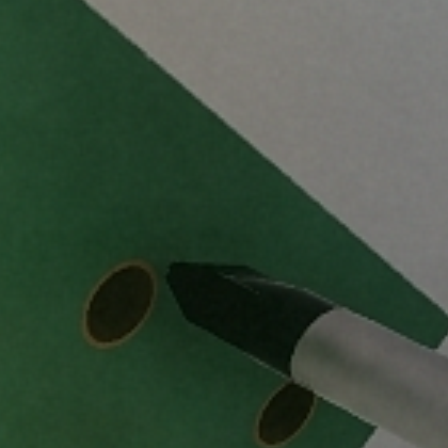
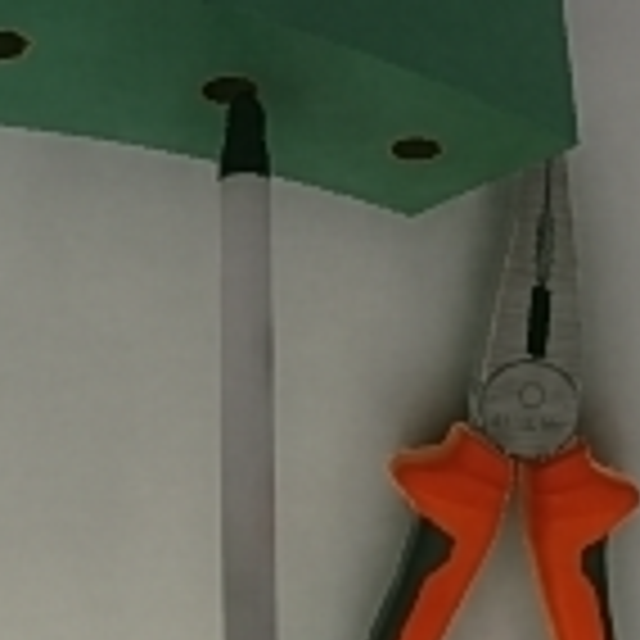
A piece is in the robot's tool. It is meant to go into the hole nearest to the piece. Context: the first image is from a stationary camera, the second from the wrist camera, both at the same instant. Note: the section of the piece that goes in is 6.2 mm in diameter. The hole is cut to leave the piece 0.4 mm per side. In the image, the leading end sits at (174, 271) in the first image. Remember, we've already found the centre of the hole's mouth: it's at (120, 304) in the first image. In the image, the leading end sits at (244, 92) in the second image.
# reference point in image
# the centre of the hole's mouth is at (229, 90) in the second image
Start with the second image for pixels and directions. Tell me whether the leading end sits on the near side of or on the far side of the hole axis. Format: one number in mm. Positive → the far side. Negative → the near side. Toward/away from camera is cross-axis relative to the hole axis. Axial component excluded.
-4.0

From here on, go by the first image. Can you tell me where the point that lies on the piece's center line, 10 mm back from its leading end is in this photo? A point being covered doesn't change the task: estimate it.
(273, 321)

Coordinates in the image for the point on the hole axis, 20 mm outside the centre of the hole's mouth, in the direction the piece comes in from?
(321, 413)

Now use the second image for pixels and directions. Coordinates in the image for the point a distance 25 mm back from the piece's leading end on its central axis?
(245, 257)

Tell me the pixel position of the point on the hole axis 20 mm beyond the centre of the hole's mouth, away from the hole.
(230, 215)

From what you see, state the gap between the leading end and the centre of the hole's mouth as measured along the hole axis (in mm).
3.0

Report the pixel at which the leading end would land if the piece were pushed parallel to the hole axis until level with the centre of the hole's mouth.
(244, 74)

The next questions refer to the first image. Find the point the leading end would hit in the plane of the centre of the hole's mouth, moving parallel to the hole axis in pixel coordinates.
(146, 257)
